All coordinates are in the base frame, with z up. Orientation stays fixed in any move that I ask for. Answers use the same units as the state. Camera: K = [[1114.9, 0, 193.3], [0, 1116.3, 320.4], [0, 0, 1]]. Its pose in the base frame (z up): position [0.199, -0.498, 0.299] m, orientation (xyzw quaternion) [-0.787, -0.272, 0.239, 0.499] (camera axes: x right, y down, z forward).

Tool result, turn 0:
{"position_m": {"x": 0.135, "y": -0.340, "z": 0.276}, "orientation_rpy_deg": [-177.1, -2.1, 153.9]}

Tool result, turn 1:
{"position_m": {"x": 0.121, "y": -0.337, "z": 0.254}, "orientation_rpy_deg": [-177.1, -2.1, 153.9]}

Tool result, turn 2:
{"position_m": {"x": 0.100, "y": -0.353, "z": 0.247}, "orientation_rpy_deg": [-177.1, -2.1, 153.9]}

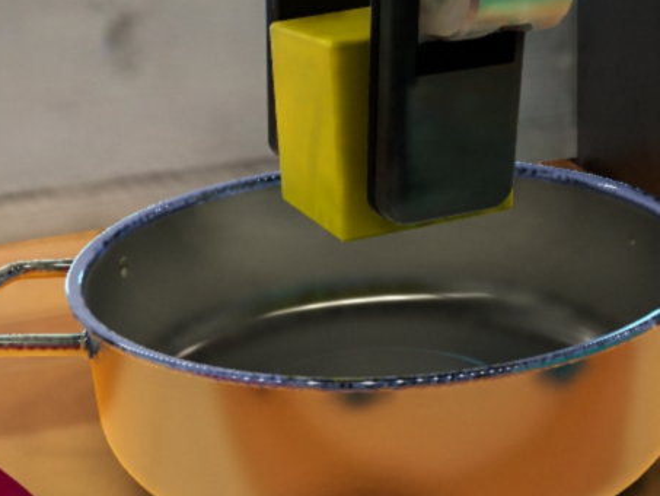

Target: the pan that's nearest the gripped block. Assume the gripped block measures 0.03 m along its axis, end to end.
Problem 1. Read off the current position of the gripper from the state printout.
{"x": 0.100, "y": -0.353, "z": 0.247}
